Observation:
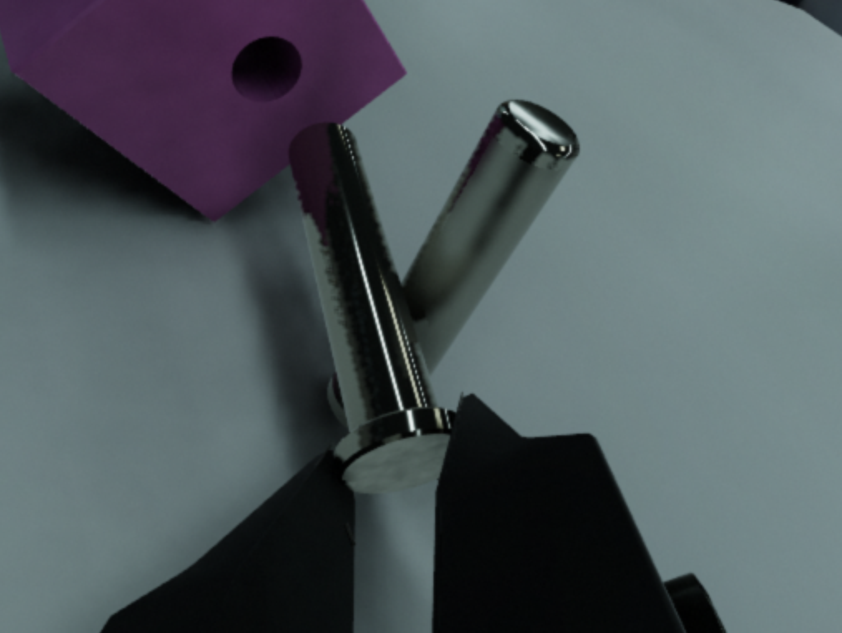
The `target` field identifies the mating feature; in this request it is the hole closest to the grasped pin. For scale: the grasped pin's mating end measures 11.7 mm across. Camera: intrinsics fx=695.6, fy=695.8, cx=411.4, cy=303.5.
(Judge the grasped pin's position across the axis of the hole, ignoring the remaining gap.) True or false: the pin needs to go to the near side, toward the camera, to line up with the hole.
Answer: True

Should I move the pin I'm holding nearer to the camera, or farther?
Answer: I should move it nearer.

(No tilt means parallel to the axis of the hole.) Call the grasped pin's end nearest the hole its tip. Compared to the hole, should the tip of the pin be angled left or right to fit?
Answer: Left.

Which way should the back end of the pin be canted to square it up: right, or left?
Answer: It should be canted right.

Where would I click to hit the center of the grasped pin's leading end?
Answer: (322, 146)

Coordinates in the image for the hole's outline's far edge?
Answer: (283, 95)

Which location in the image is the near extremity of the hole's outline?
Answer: (249, 42)

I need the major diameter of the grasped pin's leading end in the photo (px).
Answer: 69 px

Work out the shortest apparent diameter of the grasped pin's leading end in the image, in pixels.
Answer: 53 px

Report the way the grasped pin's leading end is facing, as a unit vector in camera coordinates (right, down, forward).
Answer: [-0.25, -0.79, 0.56]

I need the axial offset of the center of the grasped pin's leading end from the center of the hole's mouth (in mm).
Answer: 14.0 mm

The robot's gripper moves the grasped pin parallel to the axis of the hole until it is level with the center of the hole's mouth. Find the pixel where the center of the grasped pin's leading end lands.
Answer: (291, 98)
